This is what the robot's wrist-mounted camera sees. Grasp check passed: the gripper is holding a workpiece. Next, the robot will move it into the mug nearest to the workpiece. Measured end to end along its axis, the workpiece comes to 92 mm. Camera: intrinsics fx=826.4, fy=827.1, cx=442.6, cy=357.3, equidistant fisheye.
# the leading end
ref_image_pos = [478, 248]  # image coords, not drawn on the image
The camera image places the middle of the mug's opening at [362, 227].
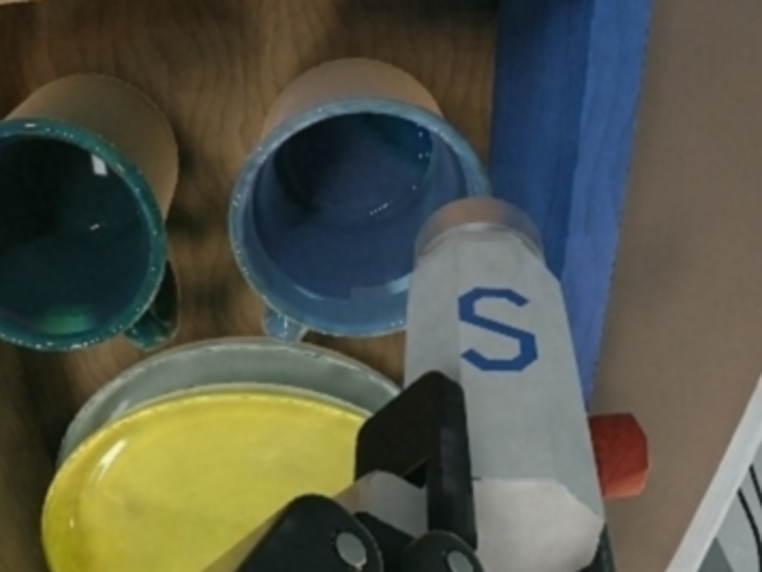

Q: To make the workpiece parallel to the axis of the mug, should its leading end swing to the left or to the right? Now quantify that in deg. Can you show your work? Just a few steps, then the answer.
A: Leading end at [478, 248]
50 mm back along its center line: [488, 380]
If it were straight, that would be at [520, 364]
The difference has a component of 35.0 px to the left
At about 4.9 px/mm, that's 35.0 / 4.9 = 7.1 mm
Its tail end leans asin(7.1 / 50) = 8° that way, so its leading end points to the right
=> 8 degrees left
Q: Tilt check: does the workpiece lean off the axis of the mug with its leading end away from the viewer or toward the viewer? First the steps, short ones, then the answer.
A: If it were straight, the workpiece would be seen about 30° from end-on
It's seen about 33° from end-on
Its tail end leans 33 - 30 = 3° away from the viewer, so its leading end points toward the viewer
=> toward
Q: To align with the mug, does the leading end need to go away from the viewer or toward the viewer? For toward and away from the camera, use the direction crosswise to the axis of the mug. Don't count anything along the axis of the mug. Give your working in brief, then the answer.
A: Leading end at [478, 248], mug at [362, 227]
Gap along the axis ≈ 31.3 mm
Pushed straight in, it lands at [459, 197]
Its miss has a component of 6.4 px toward the viewer
Scale that way ≈ 3.14 px/mm
Offset = 6.4 / 3.14 = 2.0 mm
=> away
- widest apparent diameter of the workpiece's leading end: 122 px
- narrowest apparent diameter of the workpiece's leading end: 103 px
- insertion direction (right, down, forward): [-0.14, -0.58, 0.81]
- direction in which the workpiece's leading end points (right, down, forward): [-0.01, -0.64, 0.76]
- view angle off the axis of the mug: 26 degrees
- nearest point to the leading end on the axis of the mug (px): [369, 282]
